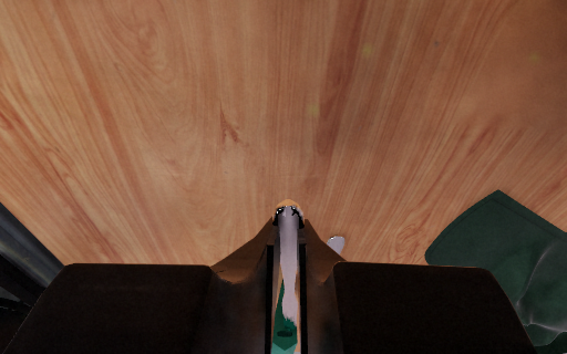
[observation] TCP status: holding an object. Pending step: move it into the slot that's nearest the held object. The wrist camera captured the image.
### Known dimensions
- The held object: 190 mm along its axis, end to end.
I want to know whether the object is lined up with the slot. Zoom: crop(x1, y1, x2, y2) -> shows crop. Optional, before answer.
crop(220, 234, 340, 354)
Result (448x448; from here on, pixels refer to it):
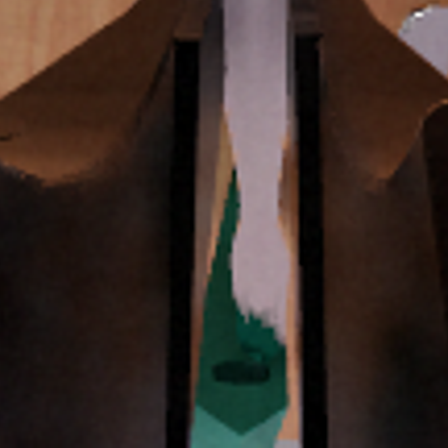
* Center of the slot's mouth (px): (241, 372)
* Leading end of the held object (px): (261, 359)
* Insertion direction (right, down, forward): [-0.08, 0.72, 0.68]

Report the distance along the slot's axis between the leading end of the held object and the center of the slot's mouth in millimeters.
Unclear from this far: roughly 0 to 19 mm. A closer look would help.
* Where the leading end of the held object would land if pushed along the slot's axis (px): (260, 364)

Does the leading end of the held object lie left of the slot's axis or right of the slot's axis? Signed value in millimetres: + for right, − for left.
+4.2

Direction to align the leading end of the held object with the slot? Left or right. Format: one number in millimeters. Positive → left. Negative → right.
+4.2

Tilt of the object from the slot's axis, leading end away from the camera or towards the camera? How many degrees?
3° away

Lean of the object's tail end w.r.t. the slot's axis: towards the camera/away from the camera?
Towards

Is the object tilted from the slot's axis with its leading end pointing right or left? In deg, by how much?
5° right

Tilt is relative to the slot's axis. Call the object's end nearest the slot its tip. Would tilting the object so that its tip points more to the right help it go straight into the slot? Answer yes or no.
no

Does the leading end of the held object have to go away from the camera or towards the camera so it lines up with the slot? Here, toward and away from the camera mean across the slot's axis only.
Towards

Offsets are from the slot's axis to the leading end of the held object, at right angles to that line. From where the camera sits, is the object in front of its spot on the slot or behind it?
behind
